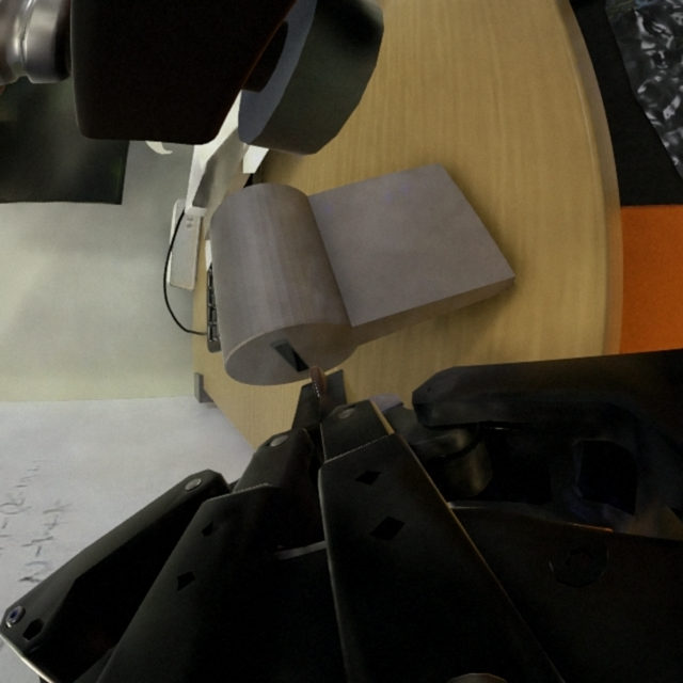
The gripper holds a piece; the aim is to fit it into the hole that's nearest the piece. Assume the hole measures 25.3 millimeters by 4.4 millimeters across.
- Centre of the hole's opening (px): (293, 358)
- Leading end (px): (321, 375)
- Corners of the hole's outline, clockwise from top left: (273, 347), (287, 342), (309, 368), (298, 372)
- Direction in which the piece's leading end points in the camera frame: [-0.28, -0.87, 0.42]
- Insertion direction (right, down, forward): [-0.27, -0.87, 0.41]
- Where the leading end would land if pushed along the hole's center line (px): (313, 349)

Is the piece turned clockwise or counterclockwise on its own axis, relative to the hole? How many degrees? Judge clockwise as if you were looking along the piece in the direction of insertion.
0°

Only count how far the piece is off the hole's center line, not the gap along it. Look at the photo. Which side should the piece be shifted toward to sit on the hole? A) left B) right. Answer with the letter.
A

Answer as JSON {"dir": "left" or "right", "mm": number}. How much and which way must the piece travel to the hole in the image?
{"dir": "left", "mm": 7.1}

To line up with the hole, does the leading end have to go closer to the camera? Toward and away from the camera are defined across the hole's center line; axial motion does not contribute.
No
